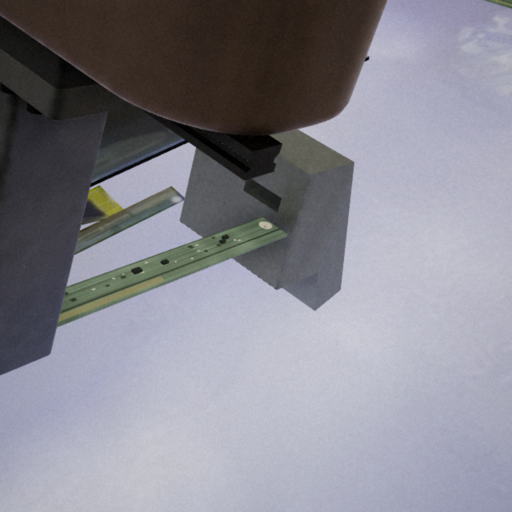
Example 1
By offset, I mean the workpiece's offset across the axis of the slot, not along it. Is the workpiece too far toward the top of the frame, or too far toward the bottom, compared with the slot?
Too far toward the bottom

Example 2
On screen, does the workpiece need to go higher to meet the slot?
Yes

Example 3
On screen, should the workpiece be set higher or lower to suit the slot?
higher

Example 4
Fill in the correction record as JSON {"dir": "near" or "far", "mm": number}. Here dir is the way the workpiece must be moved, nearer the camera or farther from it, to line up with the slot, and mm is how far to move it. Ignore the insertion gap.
{"dir": "far", "mm": 3.5}

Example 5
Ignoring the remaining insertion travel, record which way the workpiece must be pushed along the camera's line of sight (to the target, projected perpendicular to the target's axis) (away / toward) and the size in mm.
Away, 3.5 mm

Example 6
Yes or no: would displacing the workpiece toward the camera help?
No
